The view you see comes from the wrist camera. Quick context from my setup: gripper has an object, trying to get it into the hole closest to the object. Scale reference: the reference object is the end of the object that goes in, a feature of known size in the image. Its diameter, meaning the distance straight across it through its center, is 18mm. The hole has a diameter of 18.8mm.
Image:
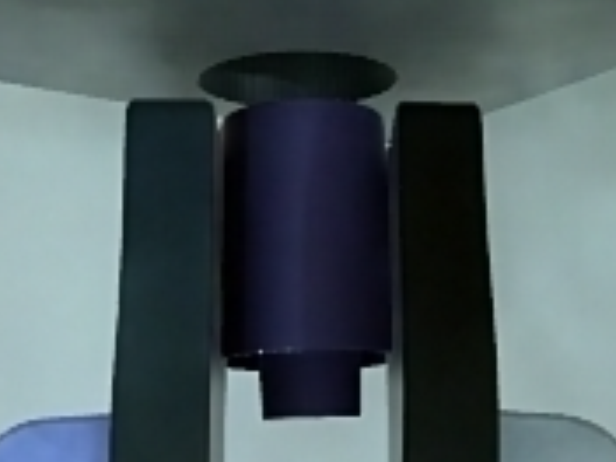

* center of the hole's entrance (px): [297, 81]
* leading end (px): [302, 120]
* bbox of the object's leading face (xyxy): [220, 96, 384, 141]
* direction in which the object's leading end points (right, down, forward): [-0.04, -0.93, 0.37]
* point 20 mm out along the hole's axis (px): [302, 293]
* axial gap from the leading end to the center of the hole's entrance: 3.2 mm
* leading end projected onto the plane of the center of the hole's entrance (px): [301, 88]
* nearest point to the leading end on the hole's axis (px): [298, 114]
